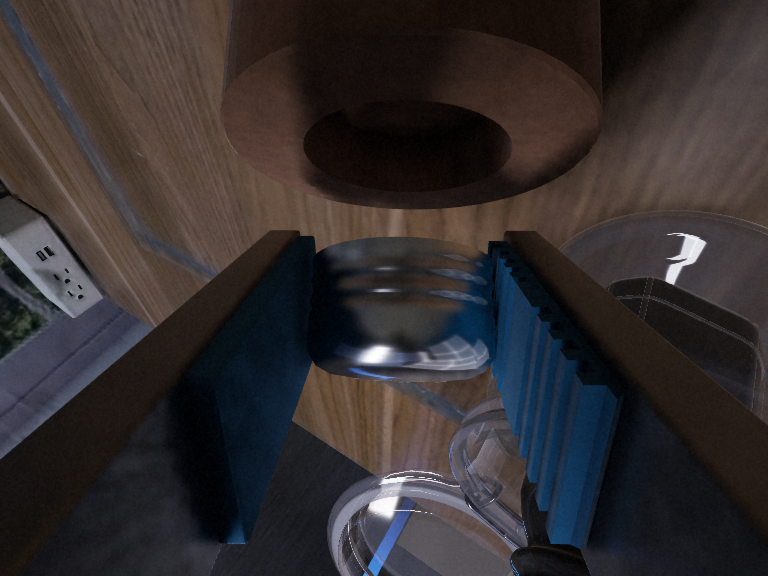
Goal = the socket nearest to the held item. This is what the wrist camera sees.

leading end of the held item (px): (402, 267)
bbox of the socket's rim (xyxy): [303, 99, 512, 192]
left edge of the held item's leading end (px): (314, 265)
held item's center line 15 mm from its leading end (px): (400, 347)
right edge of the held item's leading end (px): (492, 269)
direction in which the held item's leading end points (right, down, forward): [0.04, -0.97, 0.23]
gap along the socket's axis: 18 mm
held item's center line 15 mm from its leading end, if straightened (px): (399, 347)
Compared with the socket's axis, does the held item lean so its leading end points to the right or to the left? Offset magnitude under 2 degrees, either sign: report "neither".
neither
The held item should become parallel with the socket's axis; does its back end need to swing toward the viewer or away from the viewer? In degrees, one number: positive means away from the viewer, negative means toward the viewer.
6
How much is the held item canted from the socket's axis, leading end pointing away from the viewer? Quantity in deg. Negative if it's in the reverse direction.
6
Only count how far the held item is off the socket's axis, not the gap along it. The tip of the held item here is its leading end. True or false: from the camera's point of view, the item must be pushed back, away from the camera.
False
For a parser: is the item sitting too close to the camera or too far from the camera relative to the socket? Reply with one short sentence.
It is too far from the camera.
